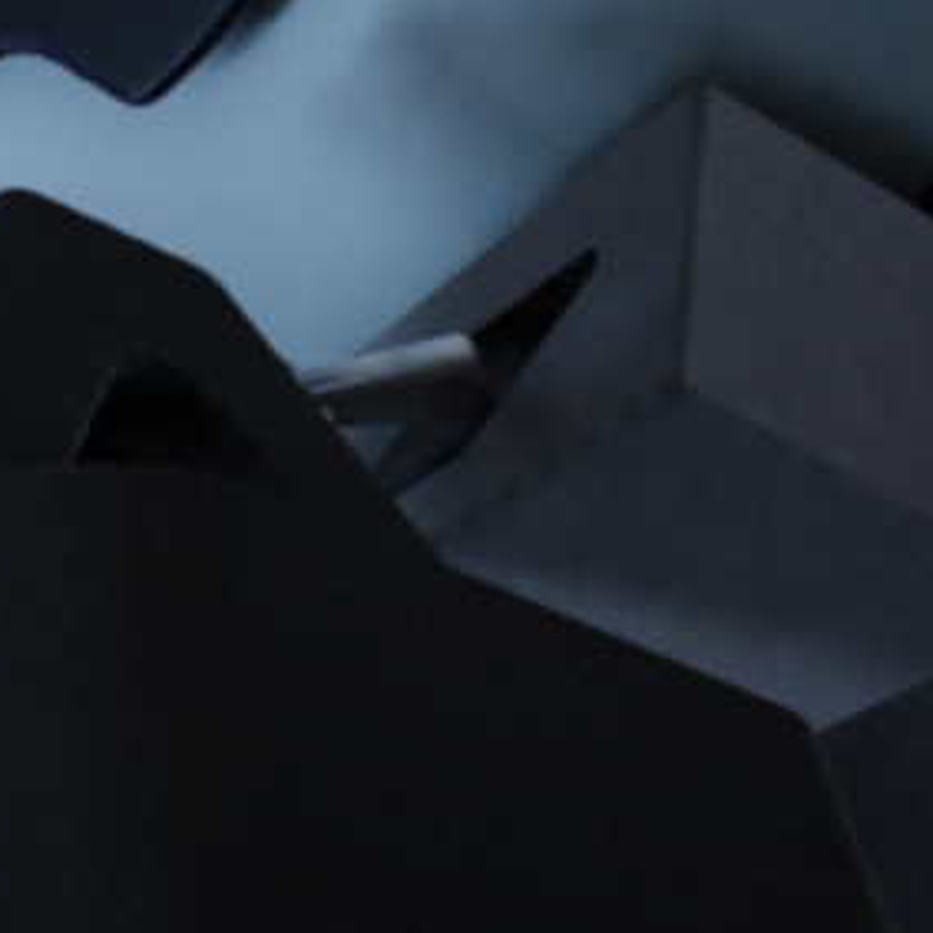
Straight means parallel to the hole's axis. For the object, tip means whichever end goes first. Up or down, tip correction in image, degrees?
Up 2°
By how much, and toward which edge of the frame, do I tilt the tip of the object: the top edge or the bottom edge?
2° toward the top edge
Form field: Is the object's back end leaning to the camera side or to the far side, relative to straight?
The back end leans 2° to the far side.
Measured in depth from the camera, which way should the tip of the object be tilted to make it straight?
Away from the camera
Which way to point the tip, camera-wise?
Away from the camera.
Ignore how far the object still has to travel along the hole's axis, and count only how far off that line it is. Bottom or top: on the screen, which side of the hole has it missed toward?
bottom
